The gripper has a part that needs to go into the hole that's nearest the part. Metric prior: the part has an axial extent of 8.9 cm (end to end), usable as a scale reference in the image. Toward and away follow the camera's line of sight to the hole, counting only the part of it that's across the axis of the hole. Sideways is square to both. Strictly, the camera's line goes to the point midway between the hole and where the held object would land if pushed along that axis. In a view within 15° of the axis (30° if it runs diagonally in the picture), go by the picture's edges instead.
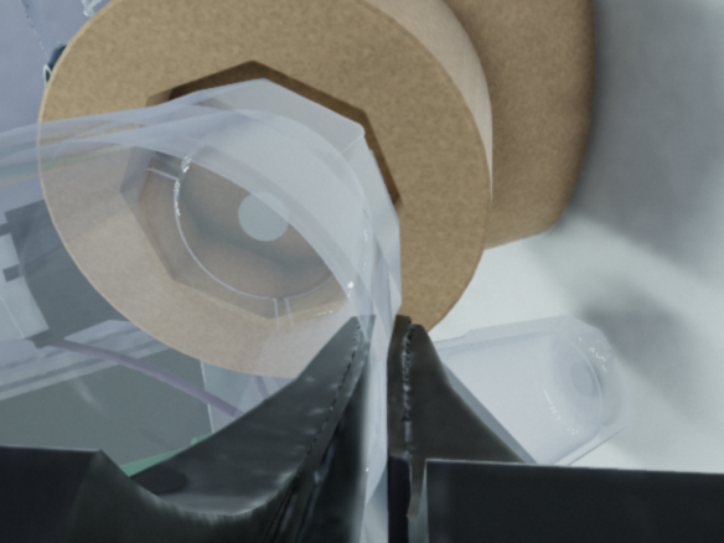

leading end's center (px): [267, 212]
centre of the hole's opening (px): [261, 201]
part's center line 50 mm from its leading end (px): [203, 291]
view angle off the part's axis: 23.7°
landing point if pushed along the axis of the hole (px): [274, 196]
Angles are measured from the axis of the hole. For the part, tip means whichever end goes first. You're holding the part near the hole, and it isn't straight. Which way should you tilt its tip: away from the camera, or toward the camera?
toward
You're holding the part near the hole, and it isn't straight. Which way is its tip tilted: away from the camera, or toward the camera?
away
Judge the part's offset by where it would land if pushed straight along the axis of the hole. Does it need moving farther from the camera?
Yes.
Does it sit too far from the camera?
No.
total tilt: 10.3°
